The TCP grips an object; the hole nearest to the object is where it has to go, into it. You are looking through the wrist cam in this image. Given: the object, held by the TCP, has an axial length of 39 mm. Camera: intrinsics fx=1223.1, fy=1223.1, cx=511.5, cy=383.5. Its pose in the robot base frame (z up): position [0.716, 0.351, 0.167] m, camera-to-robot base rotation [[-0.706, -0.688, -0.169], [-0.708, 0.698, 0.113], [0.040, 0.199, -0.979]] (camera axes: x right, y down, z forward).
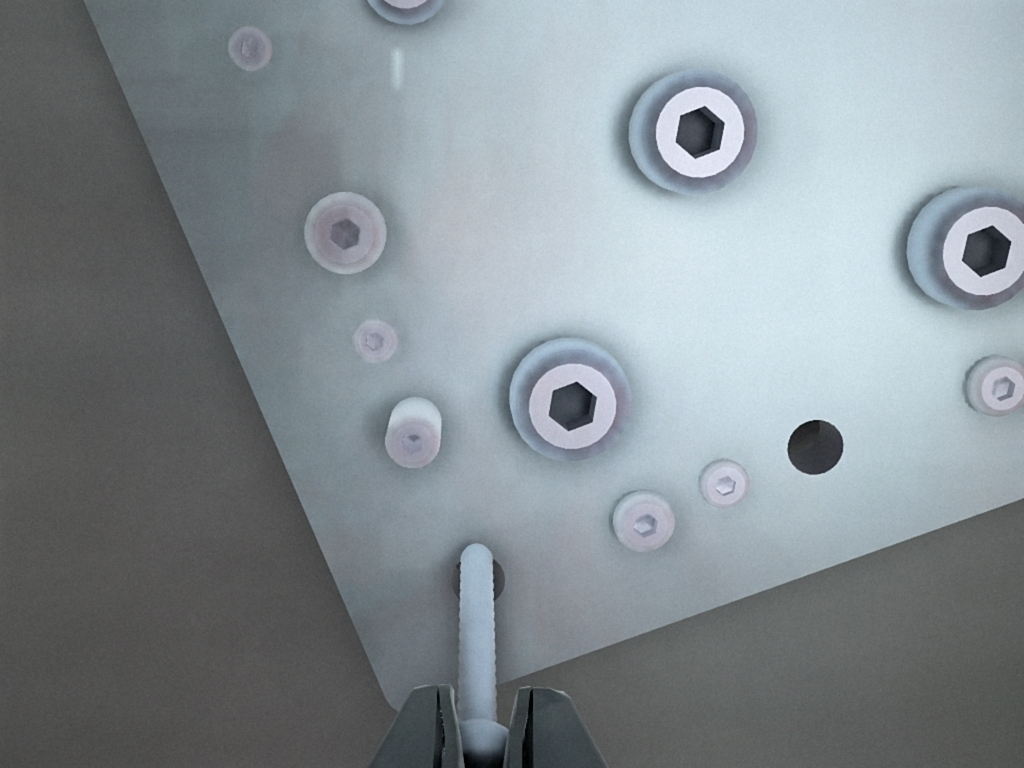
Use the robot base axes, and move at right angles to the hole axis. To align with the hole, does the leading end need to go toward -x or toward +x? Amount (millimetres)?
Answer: -x, 3 mm
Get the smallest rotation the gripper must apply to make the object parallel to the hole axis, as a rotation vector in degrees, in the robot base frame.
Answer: [7, 6, 0]
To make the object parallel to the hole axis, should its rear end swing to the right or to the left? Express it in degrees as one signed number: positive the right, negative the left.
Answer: 0.9
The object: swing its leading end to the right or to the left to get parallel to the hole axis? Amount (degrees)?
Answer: Left, 0.9°
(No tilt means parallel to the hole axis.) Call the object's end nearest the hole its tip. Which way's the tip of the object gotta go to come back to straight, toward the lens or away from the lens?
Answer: Away
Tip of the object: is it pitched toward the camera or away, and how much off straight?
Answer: Toward, 8.9°
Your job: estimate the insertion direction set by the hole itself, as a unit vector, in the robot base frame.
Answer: [0.00, 0.00, -1.00]
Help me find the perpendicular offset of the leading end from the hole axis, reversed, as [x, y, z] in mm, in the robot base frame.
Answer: [-2.6, 2.4, 0.0]
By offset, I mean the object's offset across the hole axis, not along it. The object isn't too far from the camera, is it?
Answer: No, it isn't.
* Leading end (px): (476, 555)
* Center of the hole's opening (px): (478, 580)
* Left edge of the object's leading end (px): (460, 555)
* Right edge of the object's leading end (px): (492, 554)
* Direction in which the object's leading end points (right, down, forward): [-0.03, -0.35, 0.94]
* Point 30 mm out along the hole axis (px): (482, 705)
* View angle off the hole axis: 20.7°
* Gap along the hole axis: 2 mm
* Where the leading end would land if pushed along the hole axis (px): (476, 550)
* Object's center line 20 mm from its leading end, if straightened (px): (479, 628)
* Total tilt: 8.9°
